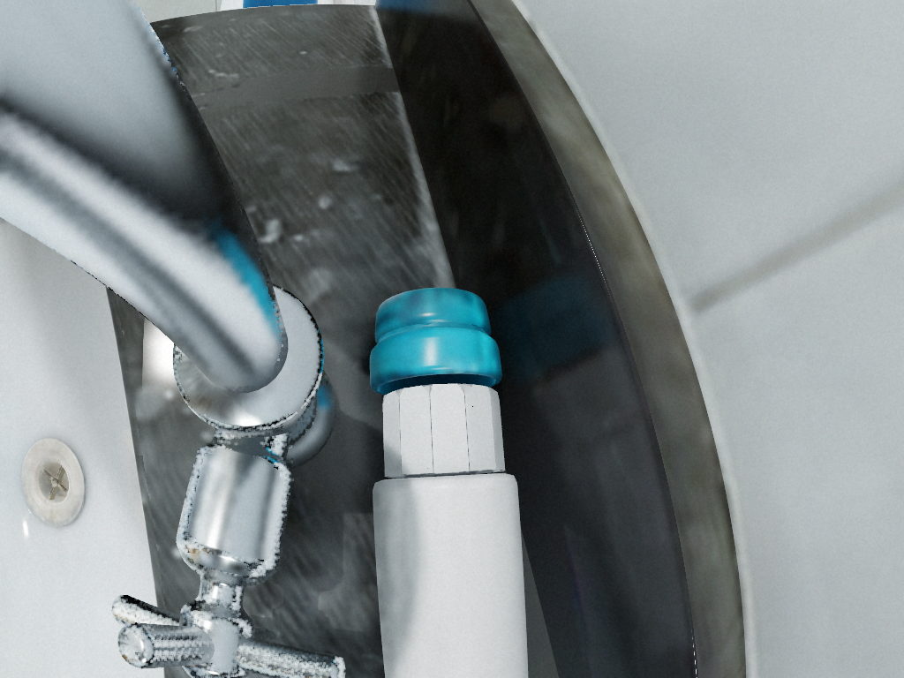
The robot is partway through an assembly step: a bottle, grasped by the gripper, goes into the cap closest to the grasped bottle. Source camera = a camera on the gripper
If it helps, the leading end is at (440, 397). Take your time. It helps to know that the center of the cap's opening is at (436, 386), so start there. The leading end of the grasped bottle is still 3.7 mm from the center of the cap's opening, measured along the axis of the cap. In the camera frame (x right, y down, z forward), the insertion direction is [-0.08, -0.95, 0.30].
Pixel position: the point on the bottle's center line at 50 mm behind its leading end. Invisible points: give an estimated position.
(449, 571)

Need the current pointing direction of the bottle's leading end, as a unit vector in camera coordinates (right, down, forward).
[-0.06, -0.94, 0.35]

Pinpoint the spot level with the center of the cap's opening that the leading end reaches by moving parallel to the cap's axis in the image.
(439, 385)

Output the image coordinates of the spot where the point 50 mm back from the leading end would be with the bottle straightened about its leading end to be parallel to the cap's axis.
(454, 569)

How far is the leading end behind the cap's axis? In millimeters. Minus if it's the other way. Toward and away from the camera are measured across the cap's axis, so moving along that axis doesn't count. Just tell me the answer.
-2.6

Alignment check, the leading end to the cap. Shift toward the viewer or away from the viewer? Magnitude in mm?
away, 2.6 mm

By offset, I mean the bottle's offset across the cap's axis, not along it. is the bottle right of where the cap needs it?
yes

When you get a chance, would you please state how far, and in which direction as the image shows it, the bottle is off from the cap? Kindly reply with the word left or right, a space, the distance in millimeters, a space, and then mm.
right 0.8 mm

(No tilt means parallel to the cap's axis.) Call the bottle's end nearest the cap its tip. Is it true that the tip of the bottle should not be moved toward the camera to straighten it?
No

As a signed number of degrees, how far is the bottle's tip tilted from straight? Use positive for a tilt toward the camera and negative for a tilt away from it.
-3°

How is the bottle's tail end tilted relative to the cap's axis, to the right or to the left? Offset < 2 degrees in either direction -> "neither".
neither

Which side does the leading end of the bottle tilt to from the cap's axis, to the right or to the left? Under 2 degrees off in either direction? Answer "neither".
neither

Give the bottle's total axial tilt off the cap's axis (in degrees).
3 degrees
